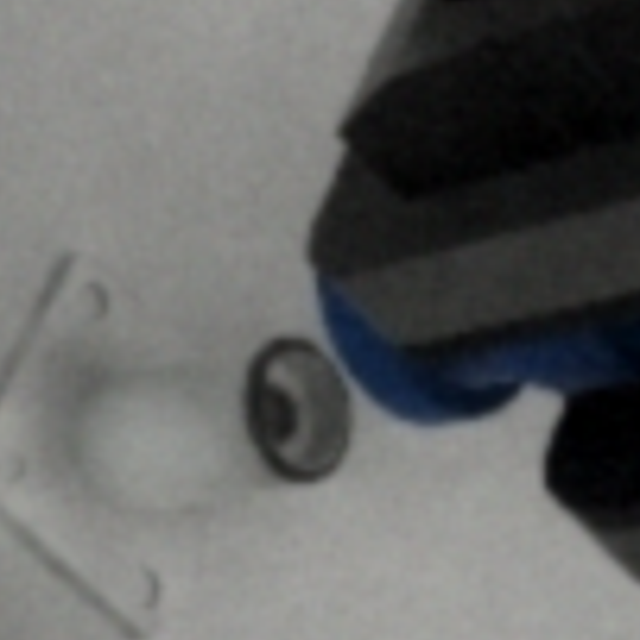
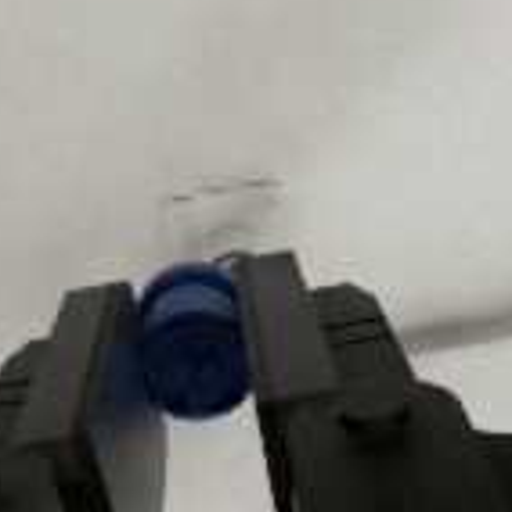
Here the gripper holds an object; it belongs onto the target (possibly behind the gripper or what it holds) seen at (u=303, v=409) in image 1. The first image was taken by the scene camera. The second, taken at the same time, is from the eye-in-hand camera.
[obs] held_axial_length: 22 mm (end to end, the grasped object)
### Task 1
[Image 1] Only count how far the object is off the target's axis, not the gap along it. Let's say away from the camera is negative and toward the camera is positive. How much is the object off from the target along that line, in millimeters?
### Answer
+3.4 mm
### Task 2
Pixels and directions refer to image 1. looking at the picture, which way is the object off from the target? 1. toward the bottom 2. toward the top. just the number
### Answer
2
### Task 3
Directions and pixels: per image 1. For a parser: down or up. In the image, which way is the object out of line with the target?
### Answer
up
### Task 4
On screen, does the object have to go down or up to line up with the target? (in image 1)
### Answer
Down
